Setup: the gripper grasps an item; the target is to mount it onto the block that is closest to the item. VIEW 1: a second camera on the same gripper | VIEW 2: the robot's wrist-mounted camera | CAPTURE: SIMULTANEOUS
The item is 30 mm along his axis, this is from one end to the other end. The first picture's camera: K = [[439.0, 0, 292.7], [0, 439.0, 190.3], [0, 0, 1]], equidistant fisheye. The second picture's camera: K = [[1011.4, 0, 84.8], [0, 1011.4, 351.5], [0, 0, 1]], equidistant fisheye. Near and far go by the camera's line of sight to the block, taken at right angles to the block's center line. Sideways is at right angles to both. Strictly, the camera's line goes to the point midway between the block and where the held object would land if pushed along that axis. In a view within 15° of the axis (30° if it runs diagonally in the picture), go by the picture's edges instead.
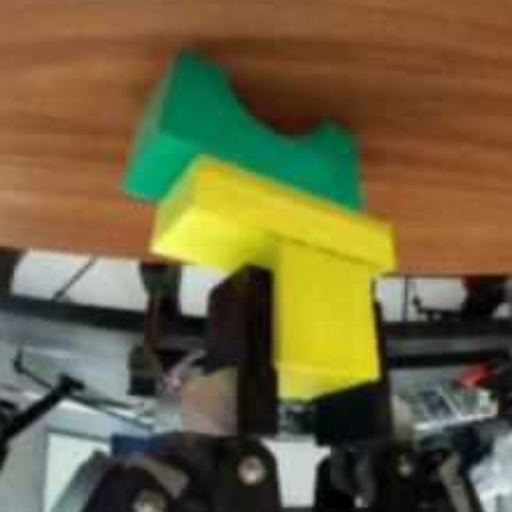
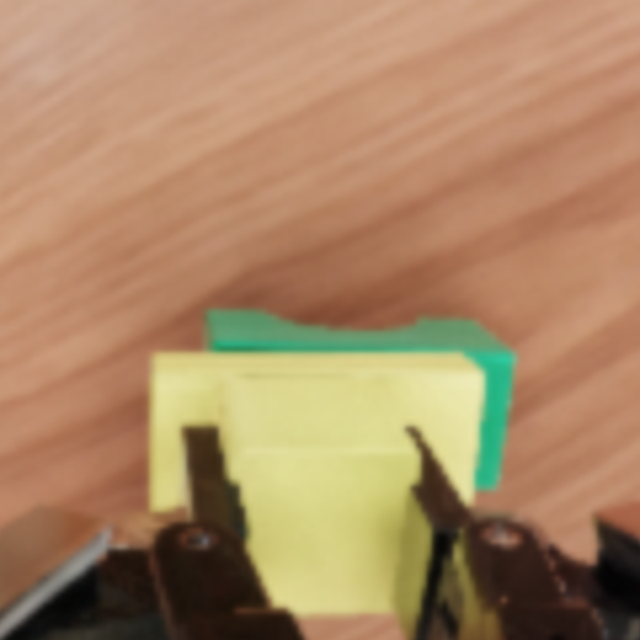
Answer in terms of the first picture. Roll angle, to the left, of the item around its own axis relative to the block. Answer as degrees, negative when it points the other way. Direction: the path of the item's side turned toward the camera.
-1

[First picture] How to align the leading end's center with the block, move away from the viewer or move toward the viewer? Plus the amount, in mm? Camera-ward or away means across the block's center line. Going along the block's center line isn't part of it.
3.1 mm toward

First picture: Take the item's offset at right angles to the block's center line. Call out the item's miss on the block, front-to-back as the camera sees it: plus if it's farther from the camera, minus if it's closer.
+3.1 mm

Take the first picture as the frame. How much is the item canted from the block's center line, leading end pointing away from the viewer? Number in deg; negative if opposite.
5

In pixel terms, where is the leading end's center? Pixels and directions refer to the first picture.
(293, 274)

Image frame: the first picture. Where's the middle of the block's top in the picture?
(276, 263)

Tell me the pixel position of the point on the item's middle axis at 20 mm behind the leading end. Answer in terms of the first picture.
(295, 346)

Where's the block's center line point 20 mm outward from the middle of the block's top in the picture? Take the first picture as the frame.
(274, 337)

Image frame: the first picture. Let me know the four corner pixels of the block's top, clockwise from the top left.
(190, 205), (397, 269), (331, 299), (148, 252)

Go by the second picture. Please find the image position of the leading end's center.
(290, 453)

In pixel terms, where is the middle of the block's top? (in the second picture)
(319, 449)

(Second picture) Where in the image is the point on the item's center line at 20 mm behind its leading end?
(307, 506)

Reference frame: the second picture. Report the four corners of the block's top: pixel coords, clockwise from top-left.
(150, 371), (487, 371), (471, 520), (150, 524)

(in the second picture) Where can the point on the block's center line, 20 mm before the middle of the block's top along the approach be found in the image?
(337, 492)

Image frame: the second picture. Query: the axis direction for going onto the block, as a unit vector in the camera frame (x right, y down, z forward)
[0.07, -0.25, 0.96]

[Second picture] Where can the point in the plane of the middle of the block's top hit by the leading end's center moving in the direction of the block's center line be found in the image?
(289, 449)

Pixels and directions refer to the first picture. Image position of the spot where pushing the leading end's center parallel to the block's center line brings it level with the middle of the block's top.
(293, 268)

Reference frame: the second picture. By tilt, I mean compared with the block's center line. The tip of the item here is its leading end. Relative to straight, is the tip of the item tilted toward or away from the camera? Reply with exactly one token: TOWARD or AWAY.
TOWARD
